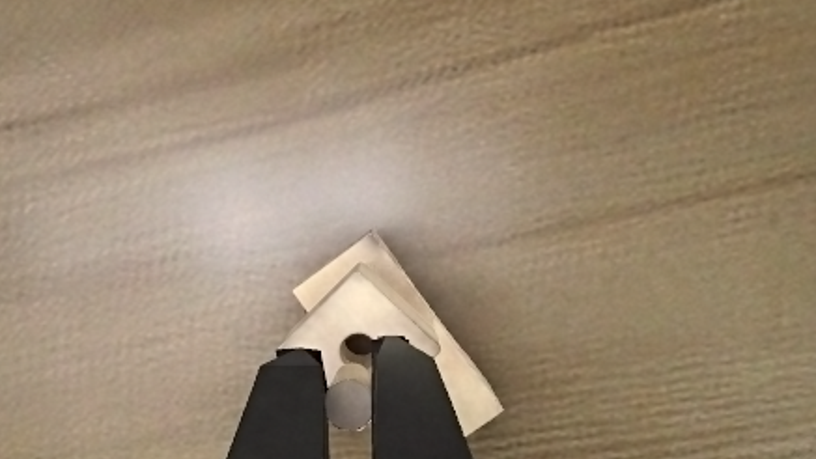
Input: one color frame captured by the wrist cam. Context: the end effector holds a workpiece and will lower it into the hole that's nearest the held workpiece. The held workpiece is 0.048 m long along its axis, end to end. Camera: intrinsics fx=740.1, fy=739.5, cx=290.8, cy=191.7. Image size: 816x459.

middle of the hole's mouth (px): (358, 352)
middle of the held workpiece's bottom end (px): (352, 382)
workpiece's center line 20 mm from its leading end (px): (351, 390)
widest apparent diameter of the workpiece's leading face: 39 px
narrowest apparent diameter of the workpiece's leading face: 38 px
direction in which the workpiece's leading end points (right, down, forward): [0.10, 0.17, 0.98]
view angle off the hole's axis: 11.9°
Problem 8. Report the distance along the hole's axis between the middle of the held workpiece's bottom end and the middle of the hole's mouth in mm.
Can't tell exactly from nearly end-on: roughly 2 to 22 mm. A look from the side would settle it.
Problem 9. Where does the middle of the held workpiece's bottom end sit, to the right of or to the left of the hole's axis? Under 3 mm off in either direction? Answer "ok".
ok
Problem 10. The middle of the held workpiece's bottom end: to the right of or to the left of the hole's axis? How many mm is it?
1 mm left
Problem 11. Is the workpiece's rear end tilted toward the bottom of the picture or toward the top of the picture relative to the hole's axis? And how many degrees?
9.1° up
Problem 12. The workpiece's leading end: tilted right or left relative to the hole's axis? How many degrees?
1.5° left
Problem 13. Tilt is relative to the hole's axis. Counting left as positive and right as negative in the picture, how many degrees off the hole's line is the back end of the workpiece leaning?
-1.5°
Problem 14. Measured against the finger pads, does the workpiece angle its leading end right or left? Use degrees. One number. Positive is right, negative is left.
0.0
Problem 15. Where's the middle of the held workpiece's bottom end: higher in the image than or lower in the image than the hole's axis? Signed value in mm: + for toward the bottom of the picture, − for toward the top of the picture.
6
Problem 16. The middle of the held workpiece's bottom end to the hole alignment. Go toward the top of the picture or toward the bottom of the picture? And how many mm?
6 mm up
